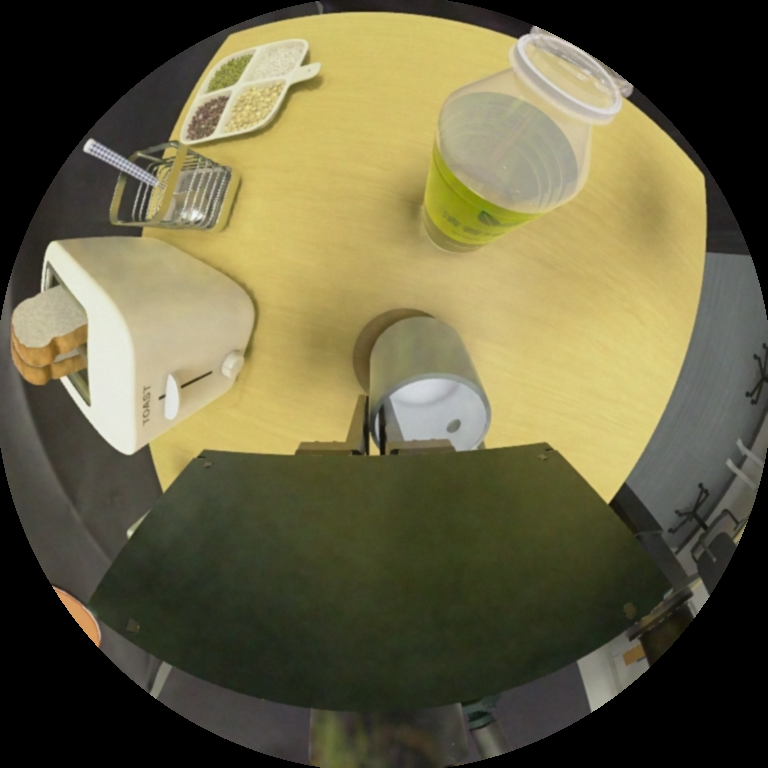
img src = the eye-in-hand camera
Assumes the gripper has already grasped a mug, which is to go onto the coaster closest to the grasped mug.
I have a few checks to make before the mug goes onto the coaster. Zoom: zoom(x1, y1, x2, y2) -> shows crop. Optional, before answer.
zoom(300, 260, 530, 490)
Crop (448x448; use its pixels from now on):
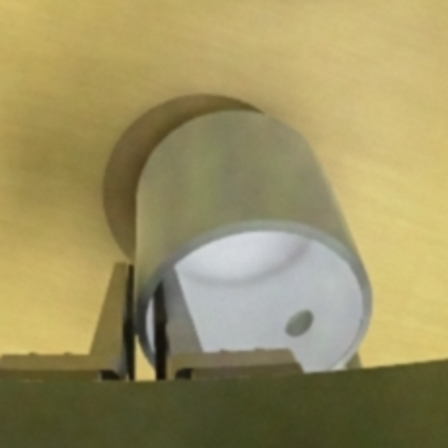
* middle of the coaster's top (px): [204, 198]
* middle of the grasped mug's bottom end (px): [233, 201]
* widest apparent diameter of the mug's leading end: 189 px
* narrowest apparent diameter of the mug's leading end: 168 px
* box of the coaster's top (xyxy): [102, 94, 307, 292]
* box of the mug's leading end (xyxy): [138, 110, 326, 278]
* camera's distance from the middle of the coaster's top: 25.4 cm
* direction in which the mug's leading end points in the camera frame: [0.03, -0.52, 0.85]
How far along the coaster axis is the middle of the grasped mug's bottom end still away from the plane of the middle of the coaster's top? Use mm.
Can't tell exactly from this far: roughly 0 to 24 mm. A closer look would settle it.
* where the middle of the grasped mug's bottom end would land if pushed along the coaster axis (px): [232, 194]
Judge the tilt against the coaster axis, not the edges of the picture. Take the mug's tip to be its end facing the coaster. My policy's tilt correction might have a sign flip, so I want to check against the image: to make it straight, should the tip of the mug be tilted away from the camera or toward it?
The tip should be tilted away from the camera.
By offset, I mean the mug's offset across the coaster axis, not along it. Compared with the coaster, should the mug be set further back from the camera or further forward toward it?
Further back
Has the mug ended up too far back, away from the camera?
No
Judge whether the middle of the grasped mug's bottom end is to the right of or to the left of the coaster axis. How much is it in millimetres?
14 mm right
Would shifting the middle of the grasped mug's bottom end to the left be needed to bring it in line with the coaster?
yes
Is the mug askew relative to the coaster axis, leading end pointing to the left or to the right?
left
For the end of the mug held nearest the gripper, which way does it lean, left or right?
right
